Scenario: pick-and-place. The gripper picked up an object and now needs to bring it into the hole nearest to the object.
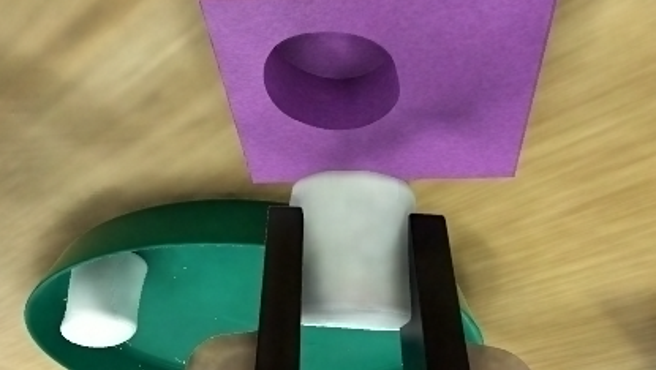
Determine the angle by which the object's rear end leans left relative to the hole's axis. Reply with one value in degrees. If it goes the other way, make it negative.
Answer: +1
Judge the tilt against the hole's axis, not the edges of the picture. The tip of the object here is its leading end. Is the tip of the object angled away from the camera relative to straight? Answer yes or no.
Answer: no
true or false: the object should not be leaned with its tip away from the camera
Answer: false
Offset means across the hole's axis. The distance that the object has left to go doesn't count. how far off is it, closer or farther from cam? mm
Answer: farther, 16.5 mm
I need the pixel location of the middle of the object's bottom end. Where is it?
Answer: (353, 186)
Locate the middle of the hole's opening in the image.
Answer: (330, 84)
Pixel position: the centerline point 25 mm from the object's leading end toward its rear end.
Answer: (350, 303)
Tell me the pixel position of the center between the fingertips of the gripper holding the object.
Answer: (351, 236)
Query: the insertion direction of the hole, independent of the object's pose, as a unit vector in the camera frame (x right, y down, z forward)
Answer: [0.05, -0.72, 0.69]
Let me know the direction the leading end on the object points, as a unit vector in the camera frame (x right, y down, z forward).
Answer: [0.05, -0.89, 0.46]
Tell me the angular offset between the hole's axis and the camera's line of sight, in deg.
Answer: 46 degrees
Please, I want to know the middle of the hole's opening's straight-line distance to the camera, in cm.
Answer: 13.4 cm
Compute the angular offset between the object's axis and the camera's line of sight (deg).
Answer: 72 degrees
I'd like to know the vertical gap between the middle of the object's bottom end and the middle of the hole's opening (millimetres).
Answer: 15.5 mm
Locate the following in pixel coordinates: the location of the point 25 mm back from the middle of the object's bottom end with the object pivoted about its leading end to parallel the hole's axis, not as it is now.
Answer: (353, 293)
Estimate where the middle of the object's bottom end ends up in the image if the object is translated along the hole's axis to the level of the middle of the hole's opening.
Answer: (353, 132)
